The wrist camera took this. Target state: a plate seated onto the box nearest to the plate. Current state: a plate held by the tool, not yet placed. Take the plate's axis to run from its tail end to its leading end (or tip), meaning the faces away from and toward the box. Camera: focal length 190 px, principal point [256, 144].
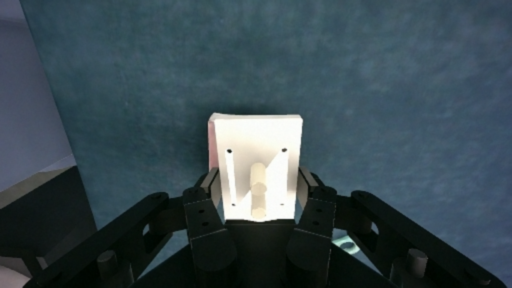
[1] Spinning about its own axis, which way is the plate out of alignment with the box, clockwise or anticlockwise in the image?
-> It's out anticlockwise.
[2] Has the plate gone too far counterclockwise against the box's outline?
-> Yes
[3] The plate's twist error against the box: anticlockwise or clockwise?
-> The twist error is anticlockwise.
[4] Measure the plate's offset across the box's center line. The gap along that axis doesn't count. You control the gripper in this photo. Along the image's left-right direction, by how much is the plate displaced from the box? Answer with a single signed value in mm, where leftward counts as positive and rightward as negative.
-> -17 mm
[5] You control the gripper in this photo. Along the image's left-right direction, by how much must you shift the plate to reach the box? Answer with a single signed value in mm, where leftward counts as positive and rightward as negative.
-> +17 mm
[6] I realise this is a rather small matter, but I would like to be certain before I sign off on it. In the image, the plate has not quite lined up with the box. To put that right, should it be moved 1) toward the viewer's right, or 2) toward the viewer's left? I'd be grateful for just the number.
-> 2
